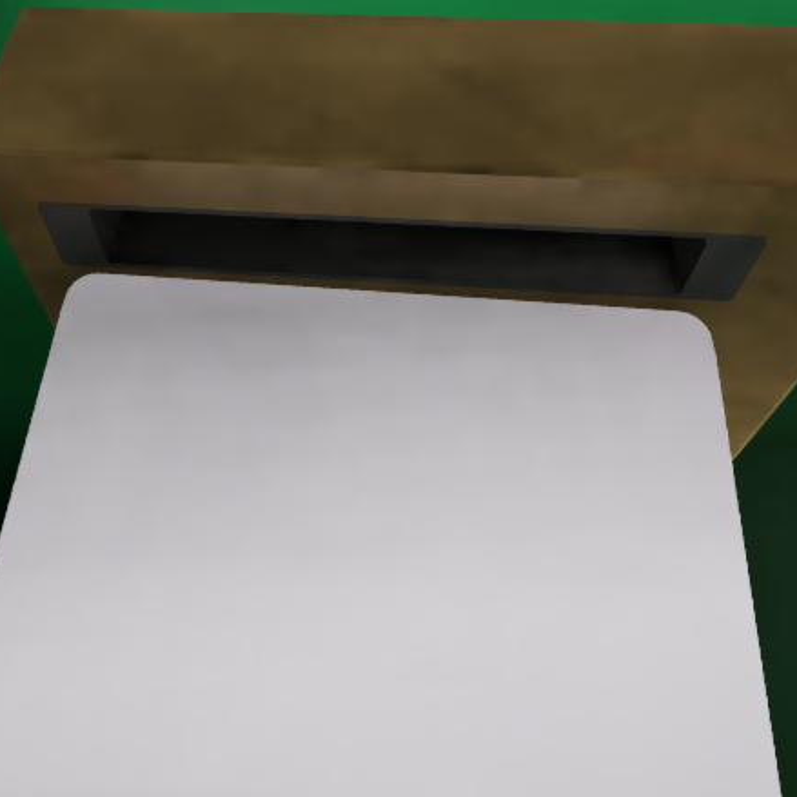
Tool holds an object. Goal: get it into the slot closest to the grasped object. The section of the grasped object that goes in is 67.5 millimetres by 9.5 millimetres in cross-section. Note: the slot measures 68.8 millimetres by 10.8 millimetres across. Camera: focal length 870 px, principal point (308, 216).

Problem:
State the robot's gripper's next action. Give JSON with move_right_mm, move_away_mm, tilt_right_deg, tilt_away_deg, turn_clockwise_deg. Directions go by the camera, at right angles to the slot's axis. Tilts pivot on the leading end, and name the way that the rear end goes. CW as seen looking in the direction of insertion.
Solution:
{"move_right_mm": 0.5, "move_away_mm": 0.5, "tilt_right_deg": 0, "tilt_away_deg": -7, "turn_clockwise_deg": 0}
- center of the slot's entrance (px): (386, 251)
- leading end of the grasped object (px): (378, 306)
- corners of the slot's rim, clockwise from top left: (86, 208), (709, 238), (680, 294), (108, 263)
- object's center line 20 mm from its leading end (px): (366, 491)
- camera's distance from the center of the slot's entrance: 10.1 cm
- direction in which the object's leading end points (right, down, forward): [0.10, -0.85, 0.51]
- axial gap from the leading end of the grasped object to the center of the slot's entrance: 0.8 cm
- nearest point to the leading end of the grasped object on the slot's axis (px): (383, 309)
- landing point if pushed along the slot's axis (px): (381, 248)
